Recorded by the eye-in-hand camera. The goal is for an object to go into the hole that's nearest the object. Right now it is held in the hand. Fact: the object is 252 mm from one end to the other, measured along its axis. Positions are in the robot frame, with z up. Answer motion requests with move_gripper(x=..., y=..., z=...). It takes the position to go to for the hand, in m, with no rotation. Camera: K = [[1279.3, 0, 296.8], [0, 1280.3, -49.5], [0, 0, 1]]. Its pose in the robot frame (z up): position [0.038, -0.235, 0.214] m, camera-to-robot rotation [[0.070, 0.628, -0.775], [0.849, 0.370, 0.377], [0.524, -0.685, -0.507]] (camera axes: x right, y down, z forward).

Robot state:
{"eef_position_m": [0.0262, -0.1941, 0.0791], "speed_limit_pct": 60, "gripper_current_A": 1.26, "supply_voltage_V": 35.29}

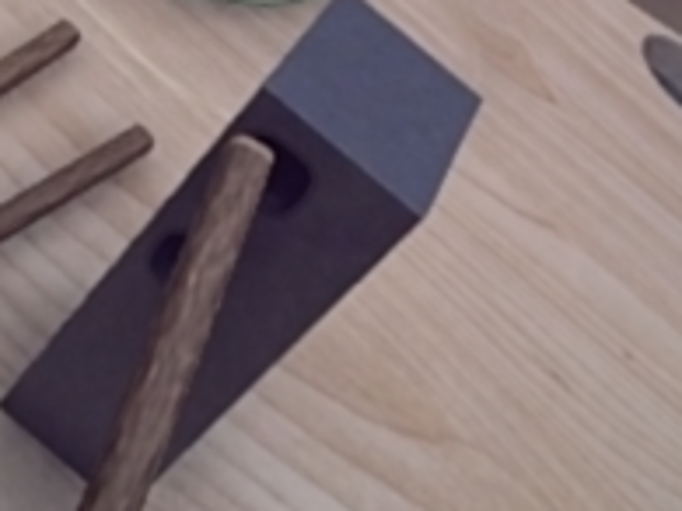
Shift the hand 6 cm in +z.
move_gripper(x=0.0262, y=-0.1941, z=0.1391)
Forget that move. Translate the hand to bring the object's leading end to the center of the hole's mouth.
move_gripper(x=0.0235, y=-0.1870, z=0.0740)
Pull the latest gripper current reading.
1.26 A
